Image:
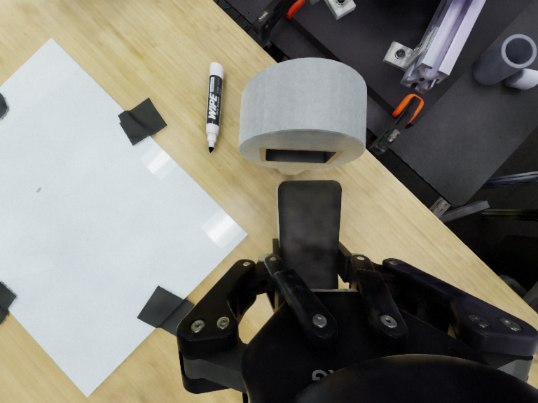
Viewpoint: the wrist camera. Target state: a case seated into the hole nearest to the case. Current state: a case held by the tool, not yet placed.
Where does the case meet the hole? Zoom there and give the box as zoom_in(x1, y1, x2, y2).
zoom_in(190, 100, 440, 350)
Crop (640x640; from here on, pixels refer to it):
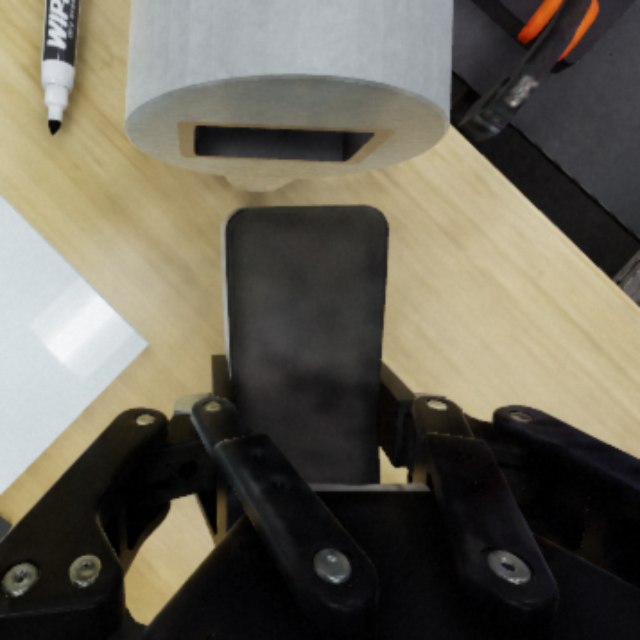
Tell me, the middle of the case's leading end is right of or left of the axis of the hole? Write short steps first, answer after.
Leading end at [298, 204], hole at [276, 145]
Gap along the axis ≈ 20.4 mm
Pushed straight in, it lands at [301, 145]
Its miss has a component of 24.4 px right
Scale that way ≈ 2.95 px/mm
Offset = 24.4 / 2.95 = 8.3 mm
Answer: right
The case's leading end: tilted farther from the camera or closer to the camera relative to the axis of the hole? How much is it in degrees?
closer, 8°
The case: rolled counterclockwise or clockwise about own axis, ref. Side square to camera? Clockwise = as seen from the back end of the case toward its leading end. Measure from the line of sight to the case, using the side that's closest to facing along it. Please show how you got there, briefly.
Across its leading end, its midline runs from [233, 205] to [364, 203]
Square to the camera, that would run from [234, 206] to [367, 203]
So it's rolled about 11° clockwise
Answer: clockwise
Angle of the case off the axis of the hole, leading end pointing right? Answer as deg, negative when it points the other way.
-2
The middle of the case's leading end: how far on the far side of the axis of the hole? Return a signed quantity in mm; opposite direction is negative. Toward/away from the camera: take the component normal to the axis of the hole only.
-0.2
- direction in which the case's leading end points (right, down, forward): [-0.01, -1.00, -0.09]
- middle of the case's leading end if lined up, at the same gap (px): [274, 204]
